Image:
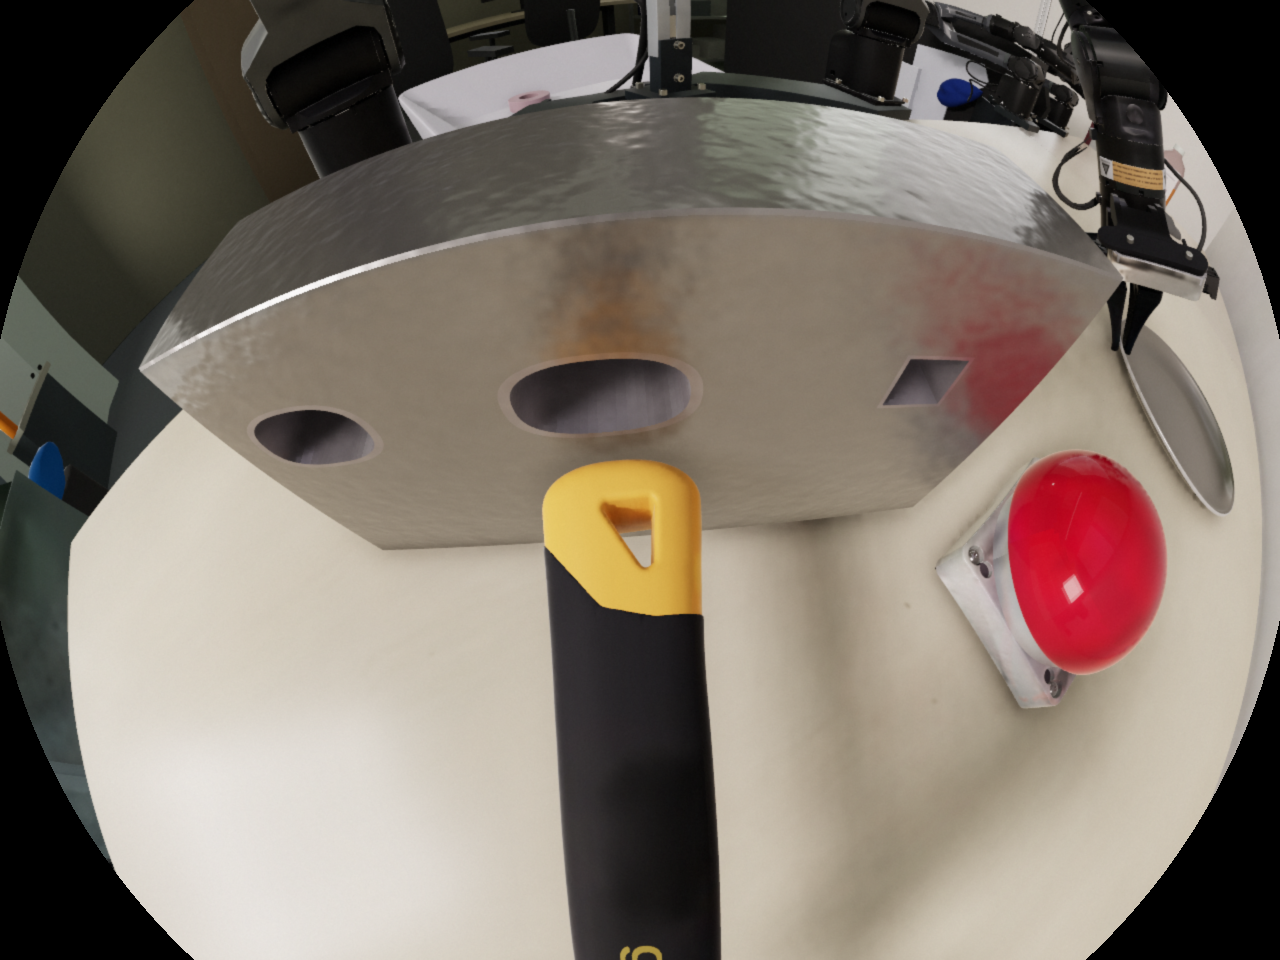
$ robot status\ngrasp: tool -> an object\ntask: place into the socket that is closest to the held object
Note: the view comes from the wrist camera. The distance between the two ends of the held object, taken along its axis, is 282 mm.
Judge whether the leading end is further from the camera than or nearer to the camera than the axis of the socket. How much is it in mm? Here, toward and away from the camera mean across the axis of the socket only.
further, 20.6 mm
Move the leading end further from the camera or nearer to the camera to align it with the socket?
nearer
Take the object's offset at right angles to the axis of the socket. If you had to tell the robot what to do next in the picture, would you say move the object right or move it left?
I'd say move it left.
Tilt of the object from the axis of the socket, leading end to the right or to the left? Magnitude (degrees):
0°
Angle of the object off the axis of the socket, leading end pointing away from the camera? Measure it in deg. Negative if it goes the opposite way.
-1
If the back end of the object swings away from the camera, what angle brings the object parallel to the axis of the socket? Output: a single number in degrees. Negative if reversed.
-1
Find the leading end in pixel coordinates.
(619, 474)
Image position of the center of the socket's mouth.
(600, 400)
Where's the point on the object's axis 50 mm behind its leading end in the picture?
(634, 694)
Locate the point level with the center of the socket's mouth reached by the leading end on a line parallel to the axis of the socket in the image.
(618, 449)
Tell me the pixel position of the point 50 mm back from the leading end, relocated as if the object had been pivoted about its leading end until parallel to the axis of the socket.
(632, 694)
